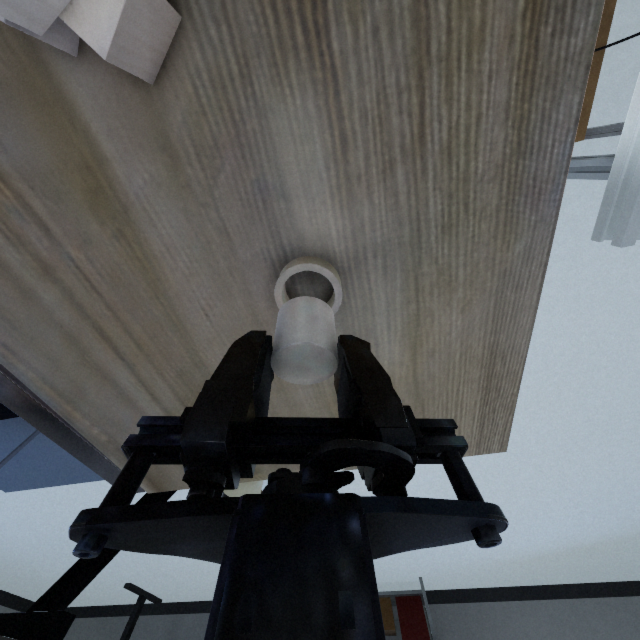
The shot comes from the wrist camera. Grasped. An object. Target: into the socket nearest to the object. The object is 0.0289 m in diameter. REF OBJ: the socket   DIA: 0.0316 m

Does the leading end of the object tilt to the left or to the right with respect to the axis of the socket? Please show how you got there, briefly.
Leading end at (306, 318)
30 mm back along its center line: (304, 365)
If it were straight, that would be at (301, 355)
The difference has a component of 5.0 px to the right
At about 2.41 px/mm, that's 5.0 / 2.41 = 2.1 mm
Its back end leans asin(2.1 / 30) = 4° that way, so its leading end points to the left
Answer: Left
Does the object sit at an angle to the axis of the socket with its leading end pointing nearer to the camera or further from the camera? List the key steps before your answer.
If it were straight, the object would be seen about 30° from end-on
It's seen about 42° from end-on
Its back end leans 42 - 30 = 12° further from the camera, so its leading end points nearer to the camera
Answer: Nearer
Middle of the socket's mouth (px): (308, 296)
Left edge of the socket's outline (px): (281, 292)
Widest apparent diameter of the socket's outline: 53 px
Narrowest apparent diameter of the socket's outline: 48 px
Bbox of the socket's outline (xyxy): [281, 271, 334, 319]
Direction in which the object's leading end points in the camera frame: [-0.02, -0.67, 0.74]
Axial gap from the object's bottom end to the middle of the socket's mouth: 25.3 mm
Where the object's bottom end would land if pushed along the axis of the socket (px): (308, 297)
